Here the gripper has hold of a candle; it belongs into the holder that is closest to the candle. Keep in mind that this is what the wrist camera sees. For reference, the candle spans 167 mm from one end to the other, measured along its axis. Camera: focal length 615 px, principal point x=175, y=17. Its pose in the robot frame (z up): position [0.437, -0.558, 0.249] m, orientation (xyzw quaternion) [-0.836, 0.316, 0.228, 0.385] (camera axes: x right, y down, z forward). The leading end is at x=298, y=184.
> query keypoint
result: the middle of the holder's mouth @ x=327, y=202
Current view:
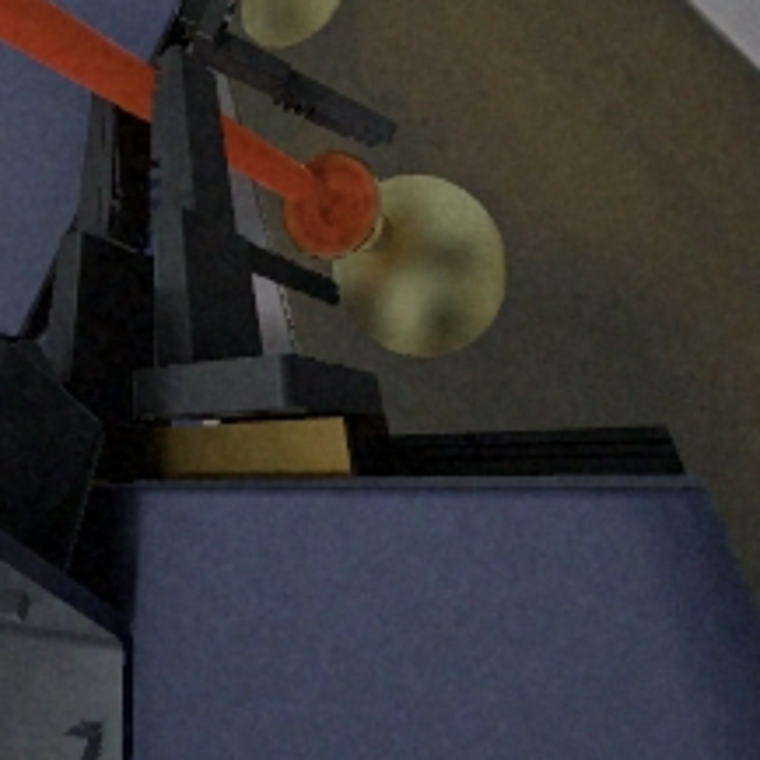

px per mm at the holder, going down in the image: 3.1
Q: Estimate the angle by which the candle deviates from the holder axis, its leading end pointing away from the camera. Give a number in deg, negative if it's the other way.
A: 8
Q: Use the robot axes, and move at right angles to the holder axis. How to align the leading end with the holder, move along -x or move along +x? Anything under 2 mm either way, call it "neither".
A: +x
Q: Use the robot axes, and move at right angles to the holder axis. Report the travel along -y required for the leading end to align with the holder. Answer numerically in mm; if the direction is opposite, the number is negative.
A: 7.6
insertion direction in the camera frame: [0.63, 0.50, 0.60]
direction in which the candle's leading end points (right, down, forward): [0.56, 0.44, 0.70]
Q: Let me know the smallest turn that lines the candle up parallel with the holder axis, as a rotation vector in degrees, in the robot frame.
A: [-8, -1, 0]
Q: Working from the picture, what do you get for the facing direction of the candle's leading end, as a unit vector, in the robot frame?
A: [-0.02, 0.13, -0.99]
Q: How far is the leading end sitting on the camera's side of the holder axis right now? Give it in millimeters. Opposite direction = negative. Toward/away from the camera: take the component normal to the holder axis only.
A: -8.1
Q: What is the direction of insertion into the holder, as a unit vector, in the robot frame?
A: [0.00, 0.00, -1.00]
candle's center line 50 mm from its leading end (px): x=219, y=136
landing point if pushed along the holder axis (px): x=308, y=191
